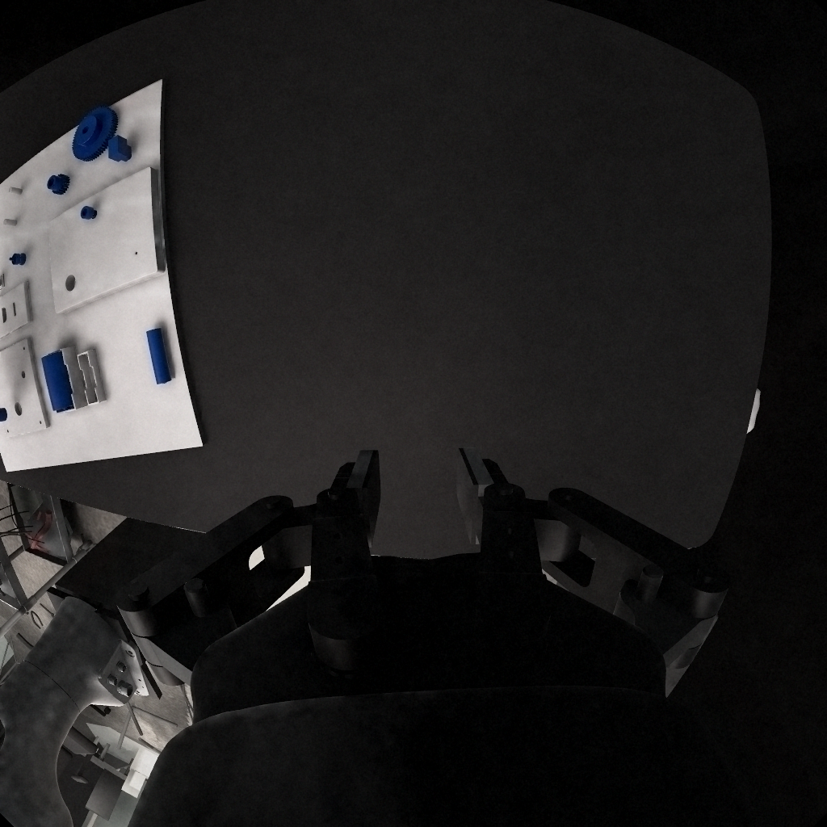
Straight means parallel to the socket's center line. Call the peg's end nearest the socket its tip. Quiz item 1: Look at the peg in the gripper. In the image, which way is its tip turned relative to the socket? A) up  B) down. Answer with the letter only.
B

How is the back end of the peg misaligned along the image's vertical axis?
Tilted up

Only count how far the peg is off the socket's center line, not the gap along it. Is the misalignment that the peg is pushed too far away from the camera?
Yes

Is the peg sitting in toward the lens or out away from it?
out

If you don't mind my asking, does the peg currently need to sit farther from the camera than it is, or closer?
closer
